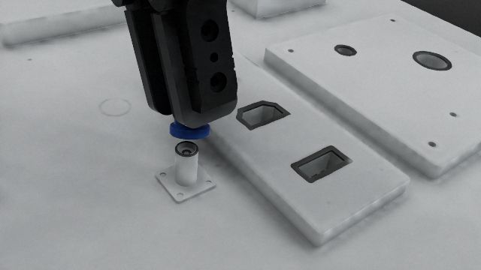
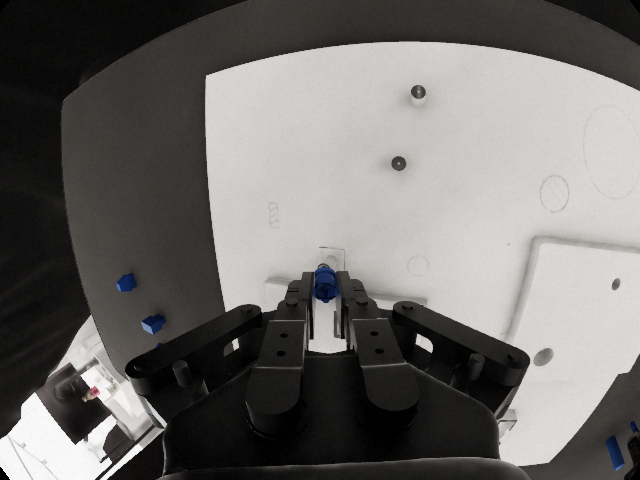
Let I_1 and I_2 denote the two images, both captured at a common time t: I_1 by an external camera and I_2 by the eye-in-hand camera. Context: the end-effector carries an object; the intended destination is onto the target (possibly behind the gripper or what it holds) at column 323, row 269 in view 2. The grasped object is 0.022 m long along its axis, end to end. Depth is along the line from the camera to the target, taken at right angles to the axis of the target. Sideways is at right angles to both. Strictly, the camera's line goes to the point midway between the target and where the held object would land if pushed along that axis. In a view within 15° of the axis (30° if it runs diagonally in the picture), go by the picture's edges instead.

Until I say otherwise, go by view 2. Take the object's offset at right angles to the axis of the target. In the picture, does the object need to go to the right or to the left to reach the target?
It needs to go to the left.
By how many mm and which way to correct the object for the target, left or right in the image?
3.0 mm left
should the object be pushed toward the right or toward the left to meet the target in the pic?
toward the left
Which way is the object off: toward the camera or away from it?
Away from the camera, 0.8 mm.
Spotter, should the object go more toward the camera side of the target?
Yes
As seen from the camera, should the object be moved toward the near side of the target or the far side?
near
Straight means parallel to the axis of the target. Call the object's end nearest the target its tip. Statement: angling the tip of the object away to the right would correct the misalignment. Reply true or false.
true
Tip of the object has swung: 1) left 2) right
1
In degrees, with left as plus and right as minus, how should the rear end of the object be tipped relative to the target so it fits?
+22.6°
